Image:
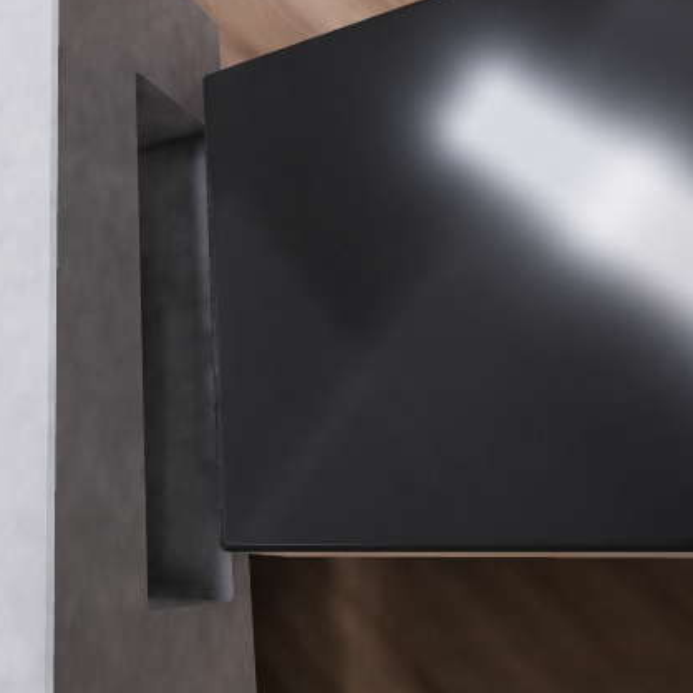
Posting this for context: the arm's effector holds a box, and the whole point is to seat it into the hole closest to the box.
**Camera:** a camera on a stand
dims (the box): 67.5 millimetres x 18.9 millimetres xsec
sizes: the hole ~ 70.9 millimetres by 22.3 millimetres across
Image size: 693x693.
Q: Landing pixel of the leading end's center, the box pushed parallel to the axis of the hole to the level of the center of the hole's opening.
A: (209, 312)

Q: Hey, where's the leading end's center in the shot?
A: (233, 308)

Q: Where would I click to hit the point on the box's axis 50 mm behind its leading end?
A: (642, 236)

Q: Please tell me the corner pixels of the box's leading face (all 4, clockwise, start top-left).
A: (195, 76), (249, 127), (274, 555), (211, 551)

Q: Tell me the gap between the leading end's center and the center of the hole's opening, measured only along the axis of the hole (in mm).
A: 3.8 mm

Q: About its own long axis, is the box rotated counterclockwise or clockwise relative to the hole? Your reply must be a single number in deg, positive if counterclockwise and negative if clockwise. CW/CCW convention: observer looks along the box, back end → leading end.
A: -2

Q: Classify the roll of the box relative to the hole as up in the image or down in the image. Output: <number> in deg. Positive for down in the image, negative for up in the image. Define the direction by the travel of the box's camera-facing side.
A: -2

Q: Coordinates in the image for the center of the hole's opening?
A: (183, 330)

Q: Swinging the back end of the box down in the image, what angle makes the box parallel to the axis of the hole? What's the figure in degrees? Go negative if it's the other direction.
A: 0

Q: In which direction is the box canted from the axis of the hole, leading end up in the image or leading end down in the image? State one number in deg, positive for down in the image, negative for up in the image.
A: 0

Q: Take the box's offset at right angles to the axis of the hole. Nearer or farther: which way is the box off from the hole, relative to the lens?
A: Farther

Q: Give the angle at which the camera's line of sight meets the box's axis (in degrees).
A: 66°

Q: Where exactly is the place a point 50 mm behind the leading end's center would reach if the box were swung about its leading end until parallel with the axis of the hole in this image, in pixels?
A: (642, 239)

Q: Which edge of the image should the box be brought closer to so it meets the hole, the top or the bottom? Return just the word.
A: bottom

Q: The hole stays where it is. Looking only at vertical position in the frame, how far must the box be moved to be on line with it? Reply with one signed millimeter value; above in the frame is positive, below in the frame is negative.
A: -2.0 mm
